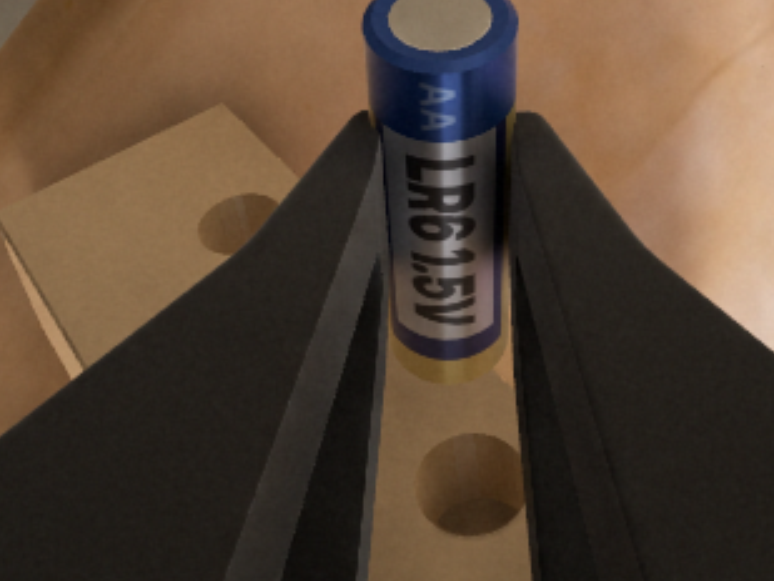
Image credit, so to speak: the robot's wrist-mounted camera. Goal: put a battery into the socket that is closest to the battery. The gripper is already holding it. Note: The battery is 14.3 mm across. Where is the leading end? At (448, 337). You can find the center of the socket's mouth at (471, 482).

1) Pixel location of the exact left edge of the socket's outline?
(414, 491)
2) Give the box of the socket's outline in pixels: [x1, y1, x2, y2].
[414, 433, 529, 536]
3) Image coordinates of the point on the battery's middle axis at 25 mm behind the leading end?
(444, 200)
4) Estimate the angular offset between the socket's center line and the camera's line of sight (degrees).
34
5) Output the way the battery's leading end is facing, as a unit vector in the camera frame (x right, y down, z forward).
[0.04, 0.76, 0.65]
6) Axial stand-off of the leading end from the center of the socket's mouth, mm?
24.9 mm
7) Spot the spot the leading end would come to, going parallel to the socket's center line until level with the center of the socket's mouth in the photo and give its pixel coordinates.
(467, 463)
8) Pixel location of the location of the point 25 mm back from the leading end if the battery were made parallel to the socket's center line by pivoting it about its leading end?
(425, 182)
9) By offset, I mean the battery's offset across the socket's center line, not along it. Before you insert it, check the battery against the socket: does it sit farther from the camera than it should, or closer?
Farther
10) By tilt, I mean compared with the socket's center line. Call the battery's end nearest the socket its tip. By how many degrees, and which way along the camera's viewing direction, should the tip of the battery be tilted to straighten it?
7° toward the camera
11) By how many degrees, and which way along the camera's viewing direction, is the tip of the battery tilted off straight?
7° away from the camera
